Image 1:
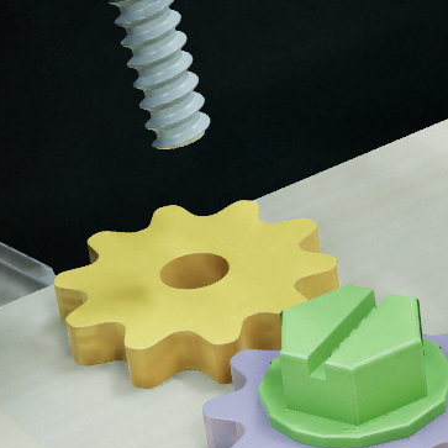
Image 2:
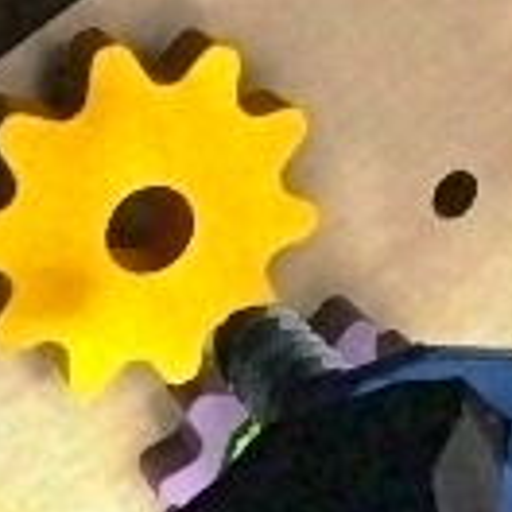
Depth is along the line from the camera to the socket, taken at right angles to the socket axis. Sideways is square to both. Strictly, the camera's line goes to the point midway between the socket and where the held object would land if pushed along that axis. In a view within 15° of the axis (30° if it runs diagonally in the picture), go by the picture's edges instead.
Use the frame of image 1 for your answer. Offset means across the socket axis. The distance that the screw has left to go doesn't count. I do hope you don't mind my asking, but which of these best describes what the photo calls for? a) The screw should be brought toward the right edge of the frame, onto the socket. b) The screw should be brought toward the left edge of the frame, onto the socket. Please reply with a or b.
b

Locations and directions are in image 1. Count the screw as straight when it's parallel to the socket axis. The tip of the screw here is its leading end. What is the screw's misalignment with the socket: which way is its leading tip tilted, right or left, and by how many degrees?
Right, 7 degrees

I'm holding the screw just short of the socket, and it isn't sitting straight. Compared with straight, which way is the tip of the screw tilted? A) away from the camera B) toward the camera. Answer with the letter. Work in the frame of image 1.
B

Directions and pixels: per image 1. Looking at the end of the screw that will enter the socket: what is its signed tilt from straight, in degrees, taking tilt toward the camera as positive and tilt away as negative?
9°

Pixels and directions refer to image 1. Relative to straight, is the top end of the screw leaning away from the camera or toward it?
It leans 9 degrees away from the camera.

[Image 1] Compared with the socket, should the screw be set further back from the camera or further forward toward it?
Further back

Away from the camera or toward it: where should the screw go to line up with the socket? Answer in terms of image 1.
Away from it

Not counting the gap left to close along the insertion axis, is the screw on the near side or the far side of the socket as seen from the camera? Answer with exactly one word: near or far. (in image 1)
near
